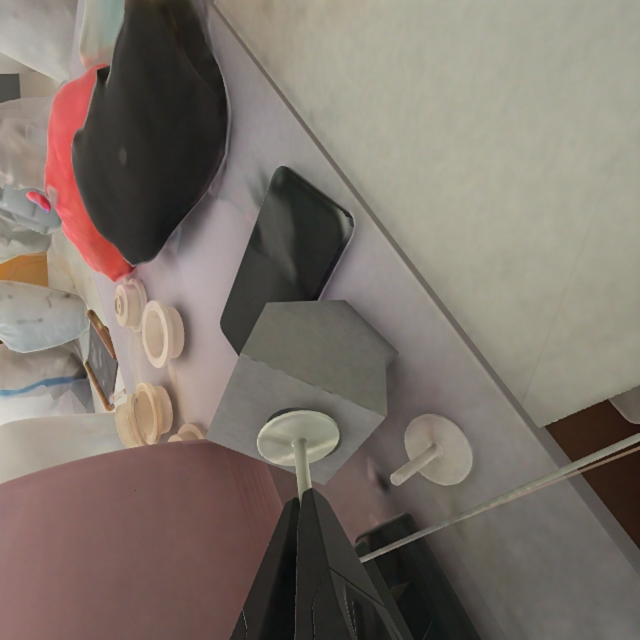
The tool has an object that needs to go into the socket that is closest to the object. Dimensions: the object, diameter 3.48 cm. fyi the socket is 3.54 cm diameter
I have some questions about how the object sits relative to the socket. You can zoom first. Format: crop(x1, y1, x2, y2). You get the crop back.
crop(220, 370, 370, 520)
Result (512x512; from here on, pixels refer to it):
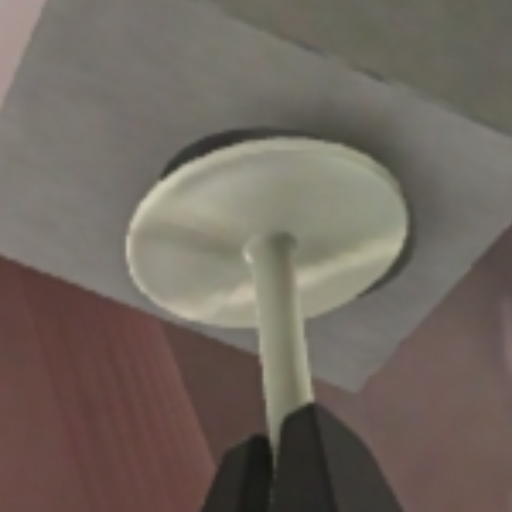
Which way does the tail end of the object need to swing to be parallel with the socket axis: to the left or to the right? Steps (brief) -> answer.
Leading end at (268, 230)
20 mm back along its center line: (287, 381)
If it were straight, that would be at (235, 380)
The difference has a component of 50.9 px to the right
At about 9.0 px/mm, that's 50.9 / 9.0 = 5.7 mm
Its tail end leans asin(5.7 / 20) = 17° that way, so its leading end points to the left
Answer: left
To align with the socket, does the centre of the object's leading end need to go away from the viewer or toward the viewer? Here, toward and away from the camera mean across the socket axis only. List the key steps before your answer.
Leading end at (268, 230), socket at (285, 220)
Gap along the axis ≈ 7.3 mm
Pushed straight in, it lands at (278, 184)
Its miss has a component of 34.0 px toward the viewer
Scale that way ≈ 4.88 px/mm
Offset = 34.0 / 4.88 = 7.0 mm
Answer: away
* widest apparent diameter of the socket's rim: 265 px
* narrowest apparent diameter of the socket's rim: 168 px
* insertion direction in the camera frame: [0.13, -0.55, 0.83]
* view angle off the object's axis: 54°
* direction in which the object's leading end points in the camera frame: [-0.15, -0.56, 0.81]
